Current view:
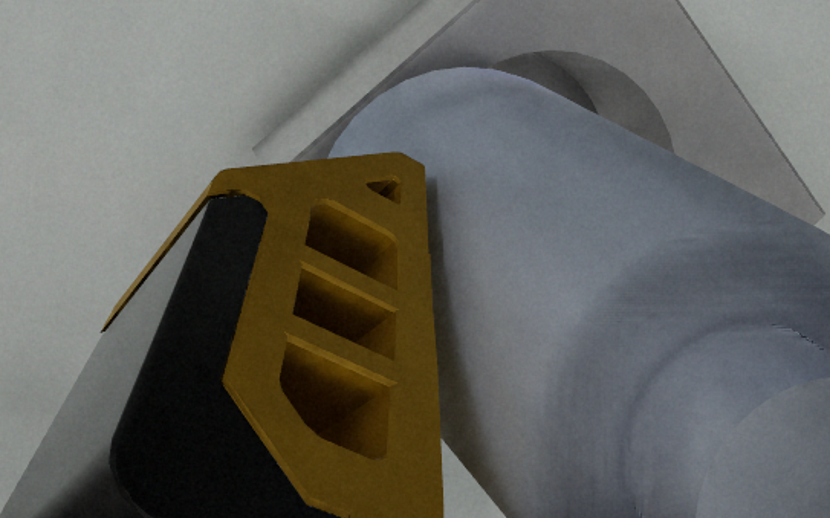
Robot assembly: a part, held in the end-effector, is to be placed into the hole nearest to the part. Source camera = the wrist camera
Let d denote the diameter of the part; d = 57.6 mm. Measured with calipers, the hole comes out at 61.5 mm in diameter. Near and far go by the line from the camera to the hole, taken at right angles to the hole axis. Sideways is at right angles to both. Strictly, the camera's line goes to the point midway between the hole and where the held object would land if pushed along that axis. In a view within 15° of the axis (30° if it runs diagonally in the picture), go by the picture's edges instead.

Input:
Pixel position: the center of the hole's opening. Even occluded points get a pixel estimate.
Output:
x=549, y=194
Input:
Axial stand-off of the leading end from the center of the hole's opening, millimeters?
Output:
19.6 mm
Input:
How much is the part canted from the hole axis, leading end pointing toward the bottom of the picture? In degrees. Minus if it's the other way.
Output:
-1
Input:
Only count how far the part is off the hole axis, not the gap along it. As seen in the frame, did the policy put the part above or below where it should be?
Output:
Below
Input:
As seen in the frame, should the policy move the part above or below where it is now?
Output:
Above
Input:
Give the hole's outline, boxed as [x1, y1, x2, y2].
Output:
[410, 50, 677, 330]
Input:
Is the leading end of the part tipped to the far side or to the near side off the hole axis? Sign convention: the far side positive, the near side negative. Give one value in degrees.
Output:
-1
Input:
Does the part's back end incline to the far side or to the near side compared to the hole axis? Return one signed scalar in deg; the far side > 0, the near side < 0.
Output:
+1
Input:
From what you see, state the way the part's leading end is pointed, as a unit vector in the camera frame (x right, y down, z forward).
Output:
[-0.30, -0.22, 0.93]
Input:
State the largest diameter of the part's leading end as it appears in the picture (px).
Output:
302 px
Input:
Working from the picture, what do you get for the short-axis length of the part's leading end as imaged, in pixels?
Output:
282 px
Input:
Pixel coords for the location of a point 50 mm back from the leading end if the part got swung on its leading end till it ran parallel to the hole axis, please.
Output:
x=559, y=288
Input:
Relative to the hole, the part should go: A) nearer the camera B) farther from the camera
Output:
B
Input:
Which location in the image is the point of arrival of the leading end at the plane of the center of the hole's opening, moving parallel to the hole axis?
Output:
x=439, y=202
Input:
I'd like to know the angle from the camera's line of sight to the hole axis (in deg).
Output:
23°
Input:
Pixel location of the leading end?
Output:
x=464, y=220
